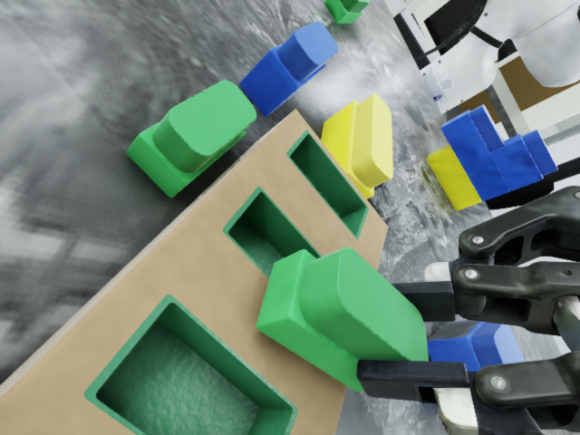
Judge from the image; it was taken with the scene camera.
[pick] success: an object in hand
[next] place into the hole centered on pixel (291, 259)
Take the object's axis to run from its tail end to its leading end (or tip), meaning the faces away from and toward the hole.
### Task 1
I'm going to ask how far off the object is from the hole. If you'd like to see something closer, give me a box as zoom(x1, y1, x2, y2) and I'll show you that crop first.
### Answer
zoom(150, 75, 510, 435)
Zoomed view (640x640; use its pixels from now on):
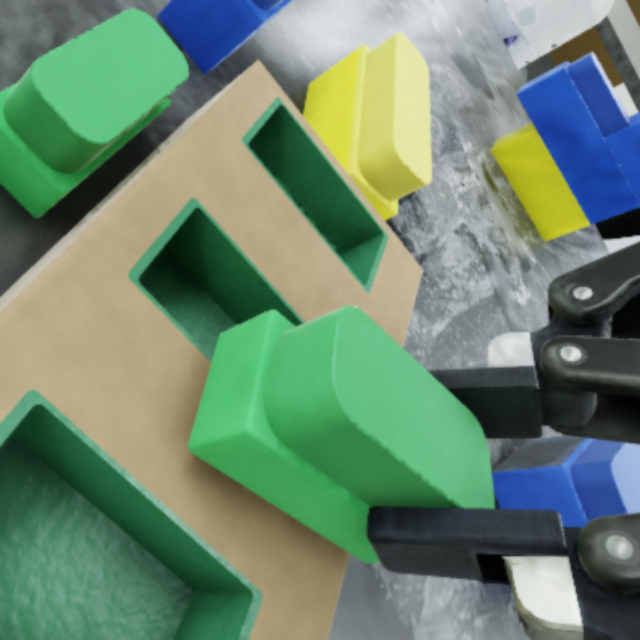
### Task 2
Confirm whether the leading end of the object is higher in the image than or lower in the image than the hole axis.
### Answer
lower
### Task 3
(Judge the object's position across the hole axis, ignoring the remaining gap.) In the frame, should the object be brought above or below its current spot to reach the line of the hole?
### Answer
Above
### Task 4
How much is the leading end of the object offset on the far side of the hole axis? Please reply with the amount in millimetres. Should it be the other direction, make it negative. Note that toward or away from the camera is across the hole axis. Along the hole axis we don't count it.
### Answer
-1
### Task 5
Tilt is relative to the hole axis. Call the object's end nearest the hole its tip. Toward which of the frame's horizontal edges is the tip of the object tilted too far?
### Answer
Toward the bottom edge
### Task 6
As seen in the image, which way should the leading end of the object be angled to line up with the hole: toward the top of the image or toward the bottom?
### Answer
top
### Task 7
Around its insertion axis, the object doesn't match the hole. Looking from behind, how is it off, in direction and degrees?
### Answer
Counter-clockwise by 11°
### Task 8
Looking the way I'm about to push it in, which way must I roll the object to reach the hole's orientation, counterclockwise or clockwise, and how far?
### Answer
Clockwise, 11°.
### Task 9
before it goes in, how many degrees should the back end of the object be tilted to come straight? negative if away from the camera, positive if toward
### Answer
+4°
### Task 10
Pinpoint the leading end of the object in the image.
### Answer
(294, 449)
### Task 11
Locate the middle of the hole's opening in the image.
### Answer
(250, 327)
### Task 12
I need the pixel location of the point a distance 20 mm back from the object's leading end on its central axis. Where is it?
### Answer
(360, 432)
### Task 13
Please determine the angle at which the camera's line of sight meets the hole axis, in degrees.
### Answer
47°
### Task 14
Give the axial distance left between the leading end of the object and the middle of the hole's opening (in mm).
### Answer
4 mm
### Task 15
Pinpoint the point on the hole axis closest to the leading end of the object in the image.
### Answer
(260, 322)
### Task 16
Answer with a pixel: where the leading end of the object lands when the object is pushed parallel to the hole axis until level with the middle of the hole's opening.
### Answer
(283, 452)
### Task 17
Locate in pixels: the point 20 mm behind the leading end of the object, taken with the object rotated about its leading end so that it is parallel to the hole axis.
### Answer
(359, 437)
